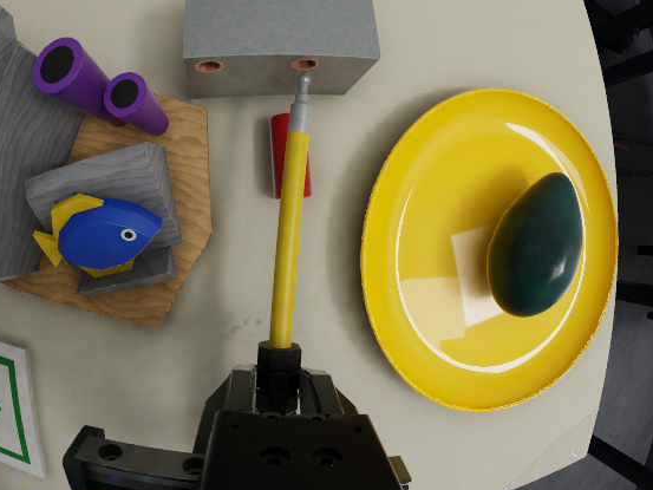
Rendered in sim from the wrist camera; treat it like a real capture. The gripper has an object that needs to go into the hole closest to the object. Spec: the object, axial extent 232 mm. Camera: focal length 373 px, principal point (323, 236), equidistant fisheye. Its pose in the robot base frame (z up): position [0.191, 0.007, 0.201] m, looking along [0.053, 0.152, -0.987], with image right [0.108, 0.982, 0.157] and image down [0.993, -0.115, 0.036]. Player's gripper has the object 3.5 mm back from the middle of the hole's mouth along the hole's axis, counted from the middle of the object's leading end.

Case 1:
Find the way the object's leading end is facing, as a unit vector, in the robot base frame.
[-0.98, 0.20, -0.05]

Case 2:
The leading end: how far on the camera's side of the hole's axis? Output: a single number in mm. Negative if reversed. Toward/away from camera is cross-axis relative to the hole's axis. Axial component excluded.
0

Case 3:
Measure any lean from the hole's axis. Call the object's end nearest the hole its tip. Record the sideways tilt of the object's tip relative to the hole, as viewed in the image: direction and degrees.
Right, 10°

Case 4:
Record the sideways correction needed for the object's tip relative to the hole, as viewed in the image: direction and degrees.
Left, 10°

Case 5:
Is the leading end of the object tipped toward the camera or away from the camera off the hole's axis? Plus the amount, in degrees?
Away, 4 deg

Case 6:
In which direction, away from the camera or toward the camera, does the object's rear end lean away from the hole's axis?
Toward

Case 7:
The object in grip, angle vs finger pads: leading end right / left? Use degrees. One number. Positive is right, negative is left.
0

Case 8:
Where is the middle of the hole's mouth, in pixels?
(304, 64)

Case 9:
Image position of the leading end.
(305, 71)

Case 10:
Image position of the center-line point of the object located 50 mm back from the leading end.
(293, 180)

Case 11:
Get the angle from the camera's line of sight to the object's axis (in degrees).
63 deg

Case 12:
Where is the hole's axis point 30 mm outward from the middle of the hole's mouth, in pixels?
(309, 127)

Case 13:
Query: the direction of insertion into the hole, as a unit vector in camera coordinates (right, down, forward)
[-0.08, -1.00, -0.05]

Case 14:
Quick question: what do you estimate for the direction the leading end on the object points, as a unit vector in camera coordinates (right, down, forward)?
[0.09, -1.00, 0.03]

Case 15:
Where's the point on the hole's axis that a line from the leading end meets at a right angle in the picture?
(305, 71)

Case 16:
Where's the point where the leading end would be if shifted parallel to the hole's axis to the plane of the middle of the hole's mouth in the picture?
(304, 64)

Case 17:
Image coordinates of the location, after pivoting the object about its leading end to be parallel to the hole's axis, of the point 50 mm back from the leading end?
(313, 181)

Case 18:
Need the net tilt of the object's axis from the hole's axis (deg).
11 deg
